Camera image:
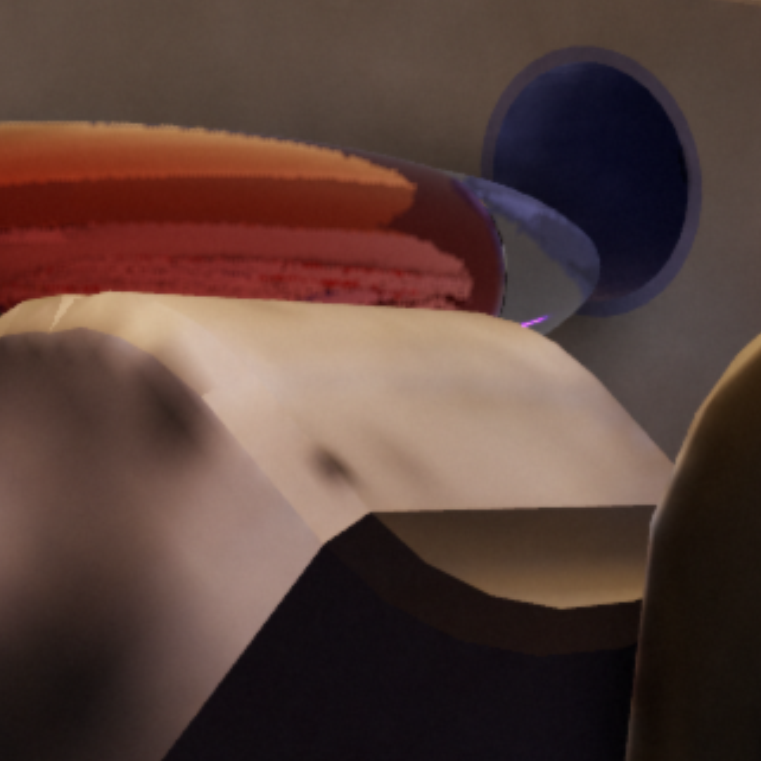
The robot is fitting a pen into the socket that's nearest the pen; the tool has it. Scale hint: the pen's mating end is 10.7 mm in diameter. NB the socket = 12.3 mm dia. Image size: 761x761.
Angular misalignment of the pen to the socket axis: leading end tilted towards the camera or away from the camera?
Away
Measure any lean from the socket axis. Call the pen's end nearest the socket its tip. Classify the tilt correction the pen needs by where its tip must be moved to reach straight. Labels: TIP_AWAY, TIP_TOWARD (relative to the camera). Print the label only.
TIP_TOWARD
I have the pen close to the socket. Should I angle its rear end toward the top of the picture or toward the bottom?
Bottom
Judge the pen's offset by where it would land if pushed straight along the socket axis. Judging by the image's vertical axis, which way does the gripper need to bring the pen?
Up
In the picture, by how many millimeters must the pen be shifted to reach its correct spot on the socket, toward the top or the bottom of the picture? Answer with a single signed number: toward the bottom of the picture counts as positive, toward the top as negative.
-4.0 mm
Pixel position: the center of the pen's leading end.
(570, 265)
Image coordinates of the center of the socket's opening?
(588, 180)
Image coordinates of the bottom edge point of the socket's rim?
(609, 300)
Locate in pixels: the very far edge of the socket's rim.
(494, 198)
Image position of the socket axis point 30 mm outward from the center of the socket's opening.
(188, 246)
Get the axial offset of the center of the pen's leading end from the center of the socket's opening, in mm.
2.0
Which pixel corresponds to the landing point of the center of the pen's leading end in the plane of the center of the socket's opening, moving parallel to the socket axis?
(592, 261)
